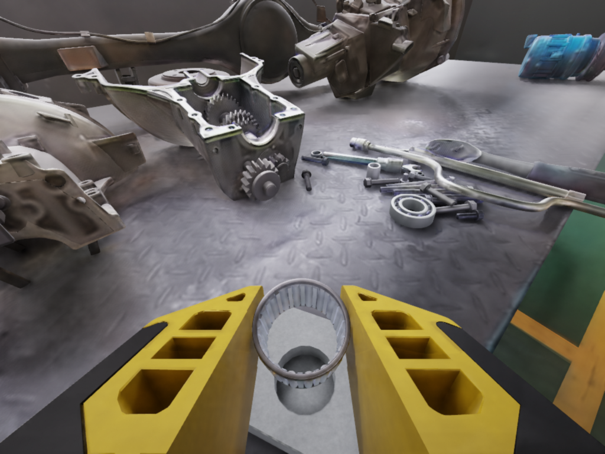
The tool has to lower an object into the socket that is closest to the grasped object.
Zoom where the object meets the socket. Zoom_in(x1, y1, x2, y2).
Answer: zoom_in(190, 254, 390, 454)
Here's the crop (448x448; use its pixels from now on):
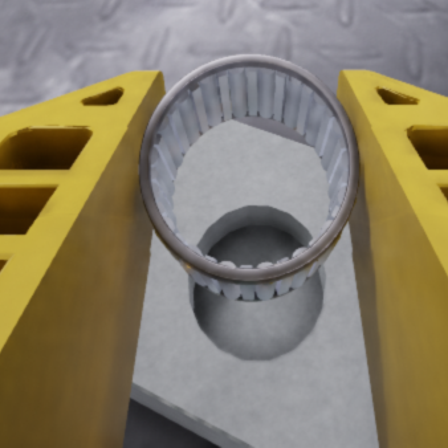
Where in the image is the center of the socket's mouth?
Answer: (256, 275)
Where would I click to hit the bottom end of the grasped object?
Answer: (251, 195)
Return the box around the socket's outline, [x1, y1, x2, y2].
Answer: [188, 205, 325, 360]
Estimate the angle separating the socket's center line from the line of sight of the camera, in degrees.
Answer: 18°
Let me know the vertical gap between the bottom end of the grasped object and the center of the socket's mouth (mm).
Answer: 63.1 mm
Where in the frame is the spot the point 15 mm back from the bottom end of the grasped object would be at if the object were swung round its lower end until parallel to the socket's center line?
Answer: (248, 152)
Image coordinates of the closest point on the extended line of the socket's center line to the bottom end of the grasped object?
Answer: (248, 155)
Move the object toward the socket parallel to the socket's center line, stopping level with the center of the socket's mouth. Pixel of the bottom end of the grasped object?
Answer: (259, 308)
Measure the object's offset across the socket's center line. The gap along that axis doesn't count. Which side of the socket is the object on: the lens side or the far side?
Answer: the lens side
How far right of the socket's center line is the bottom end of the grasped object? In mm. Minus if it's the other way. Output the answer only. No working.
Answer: 0.0
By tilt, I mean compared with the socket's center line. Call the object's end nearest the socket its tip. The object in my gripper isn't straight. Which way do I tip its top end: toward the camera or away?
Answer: Away from the camera.
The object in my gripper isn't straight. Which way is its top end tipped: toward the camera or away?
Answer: Toward the camera.
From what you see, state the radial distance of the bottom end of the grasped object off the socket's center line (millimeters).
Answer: 7.5 mm
